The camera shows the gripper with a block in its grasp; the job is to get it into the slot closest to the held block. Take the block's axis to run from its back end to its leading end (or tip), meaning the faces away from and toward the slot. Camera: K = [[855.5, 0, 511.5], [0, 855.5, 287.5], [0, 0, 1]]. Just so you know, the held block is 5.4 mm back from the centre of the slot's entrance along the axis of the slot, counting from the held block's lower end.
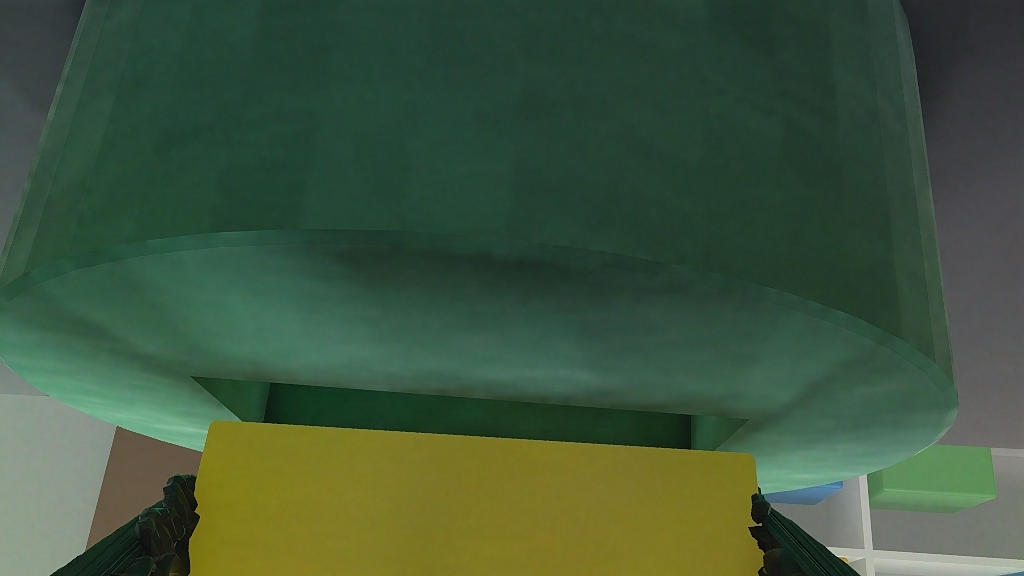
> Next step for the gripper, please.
Swing the block's back end 9 deg to the far side, pivoting on its leading end. Move the block 1.6 mm left and 0.8 mm to the near side. Then slide it straight in.
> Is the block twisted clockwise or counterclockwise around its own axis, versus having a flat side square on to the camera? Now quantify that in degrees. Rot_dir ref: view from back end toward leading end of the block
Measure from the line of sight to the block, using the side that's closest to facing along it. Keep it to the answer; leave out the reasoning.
0 deg
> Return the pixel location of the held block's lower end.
(481, 475)
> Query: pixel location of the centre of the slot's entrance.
(472, 429)
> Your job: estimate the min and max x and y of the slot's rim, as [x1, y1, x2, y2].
[189, 376, 750, 470]
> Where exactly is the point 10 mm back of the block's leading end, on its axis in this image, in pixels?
(476, 560)
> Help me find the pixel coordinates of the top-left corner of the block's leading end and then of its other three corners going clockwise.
(211, 416), (754, 450), (693, 522), (263, 496)
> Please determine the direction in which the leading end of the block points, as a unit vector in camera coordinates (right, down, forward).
[0.05, -0.86, 0.52]
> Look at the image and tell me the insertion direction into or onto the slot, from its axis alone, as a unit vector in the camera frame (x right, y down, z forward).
[0.07, -0.92, 0.38]
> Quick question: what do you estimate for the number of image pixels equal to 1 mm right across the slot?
8.2
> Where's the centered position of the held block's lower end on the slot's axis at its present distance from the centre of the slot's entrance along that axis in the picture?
(468, 473)
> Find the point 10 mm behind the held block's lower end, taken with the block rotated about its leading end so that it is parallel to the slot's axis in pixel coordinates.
(474, 562)
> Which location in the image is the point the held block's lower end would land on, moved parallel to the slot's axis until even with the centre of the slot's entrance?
(485, 432)
